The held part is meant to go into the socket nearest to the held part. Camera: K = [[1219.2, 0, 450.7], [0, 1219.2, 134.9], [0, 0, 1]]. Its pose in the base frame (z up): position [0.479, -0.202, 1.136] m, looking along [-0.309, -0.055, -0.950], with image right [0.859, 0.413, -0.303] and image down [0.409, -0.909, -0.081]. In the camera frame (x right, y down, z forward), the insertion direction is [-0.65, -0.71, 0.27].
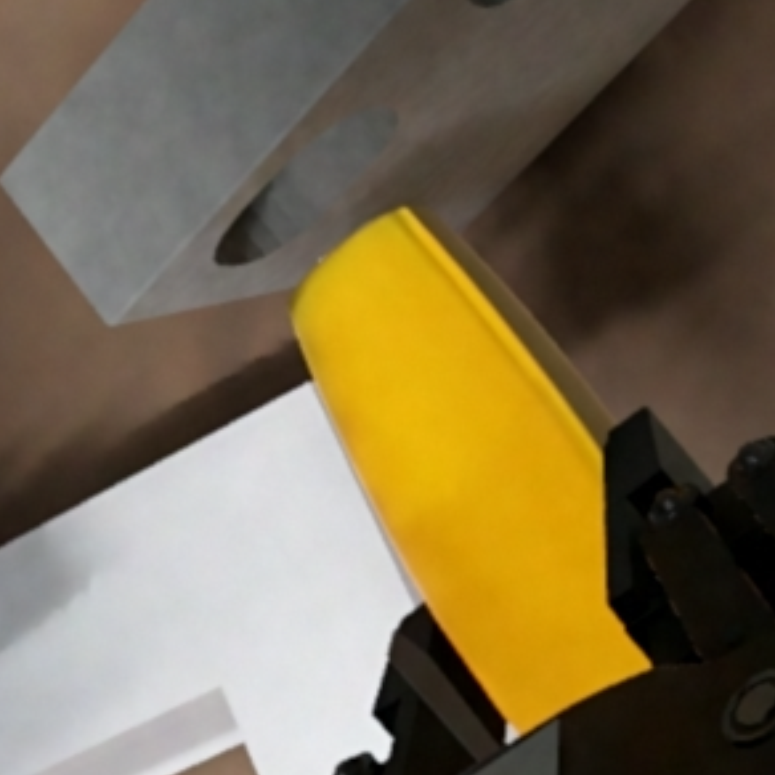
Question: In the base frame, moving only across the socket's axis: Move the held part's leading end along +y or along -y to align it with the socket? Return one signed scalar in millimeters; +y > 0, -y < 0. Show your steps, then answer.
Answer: Move right ≈ 0.6 mm, along [0.35, 0.89, -0.29]
Move to the far side ≈ -5.4 mm, along [-0.11, -0.27, -0.96]
y: 0.6 × 0.89 + -5.4 × -0.27 = 2.0 mm
Final answer: 2.0
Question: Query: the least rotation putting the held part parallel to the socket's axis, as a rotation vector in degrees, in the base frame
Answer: [4, 9, 4]
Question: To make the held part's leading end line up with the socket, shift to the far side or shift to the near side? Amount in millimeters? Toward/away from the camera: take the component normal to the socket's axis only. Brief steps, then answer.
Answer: Leading end at (352, 247), socket at (308, 188)
Gap along the axis ≈ 9.4 mm
Pushed straight in, it lands at (312, 199)
Its miss has a component of 11.4 px to the far side
Scale that way ≈ 2.14 px/mm
Offset = 11.4 / 2.14 = 5.3 mm
Final answer: near side, 5.3 mm
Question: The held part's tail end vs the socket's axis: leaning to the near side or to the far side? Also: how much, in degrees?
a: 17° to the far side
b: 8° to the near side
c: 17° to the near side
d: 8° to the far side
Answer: b
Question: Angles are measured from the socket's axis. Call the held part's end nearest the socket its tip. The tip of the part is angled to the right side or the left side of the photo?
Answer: It is angled to the right side.
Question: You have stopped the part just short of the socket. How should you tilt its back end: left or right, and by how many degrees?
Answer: Right, 7°
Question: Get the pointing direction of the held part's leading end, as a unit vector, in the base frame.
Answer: [-0.89, 0.43, -0.17]
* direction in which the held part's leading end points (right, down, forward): [-0.53, -0.74, 0.41]
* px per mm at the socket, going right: 7.1
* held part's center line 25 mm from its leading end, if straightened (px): (466, 381)
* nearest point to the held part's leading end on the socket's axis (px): (349, 237)
